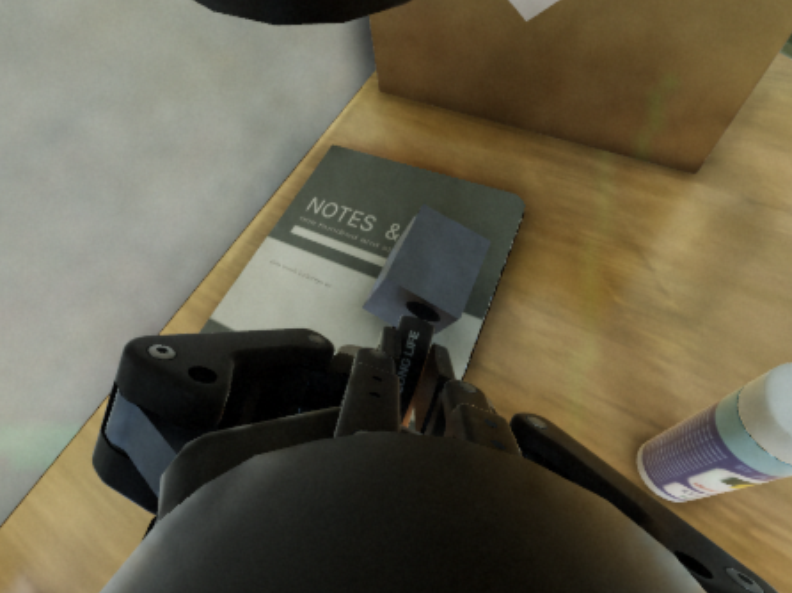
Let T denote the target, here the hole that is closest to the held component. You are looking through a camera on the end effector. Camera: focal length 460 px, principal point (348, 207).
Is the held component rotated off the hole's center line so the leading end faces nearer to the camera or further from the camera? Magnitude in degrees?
10 degrees nearer

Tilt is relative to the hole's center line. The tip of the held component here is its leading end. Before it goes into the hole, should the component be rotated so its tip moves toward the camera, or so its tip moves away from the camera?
It should be rotated so its tip moves away from the camera.

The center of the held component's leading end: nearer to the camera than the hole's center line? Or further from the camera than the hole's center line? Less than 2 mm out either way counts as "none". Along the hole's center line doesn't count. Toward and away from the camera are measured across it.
Nearer

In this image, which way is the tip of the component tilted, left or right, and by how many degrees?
Left, 8 degrees

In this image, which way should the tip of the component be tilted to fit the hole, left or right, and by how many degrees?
Right, 8 degrees

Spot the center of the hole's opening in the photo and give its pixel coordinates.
(422, 311)

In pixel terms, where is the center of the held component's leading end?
(418, 321)

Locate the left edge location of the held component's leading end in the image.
(400, 315)

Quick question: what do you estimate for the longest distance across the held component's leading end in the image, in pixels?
37

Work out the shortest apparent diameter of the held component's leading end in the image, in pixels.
7

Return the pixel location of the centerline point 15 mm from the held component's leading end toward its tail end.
(407, 358)

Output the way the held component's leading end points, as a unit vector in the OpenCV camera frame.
[0.32, -0.88, 0.36]

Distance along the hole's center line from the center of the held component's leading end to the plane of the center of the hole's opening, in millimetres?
7.0 mm

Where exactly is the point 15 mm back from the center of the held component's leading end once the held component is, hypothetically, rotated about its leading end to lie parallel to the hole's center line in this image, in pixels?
(402, 355)

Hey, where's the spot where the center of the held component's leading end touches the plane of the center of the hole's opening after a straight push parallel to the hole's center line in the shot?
(424, 306)
